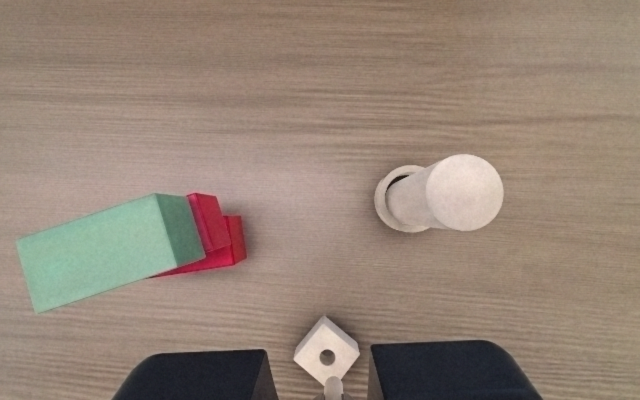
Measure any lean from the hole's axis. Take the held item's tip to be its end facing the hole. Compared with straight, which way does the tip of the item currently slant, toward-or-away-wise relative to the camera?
Away from the camera
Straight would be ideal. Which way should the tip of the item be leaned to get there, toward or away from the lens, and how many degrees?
Toward the lens, 9°
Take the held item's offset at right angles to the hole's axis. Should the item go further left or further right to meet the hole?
left
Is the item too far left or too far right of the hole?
right
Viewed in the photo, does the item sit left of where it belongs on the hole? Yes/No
No
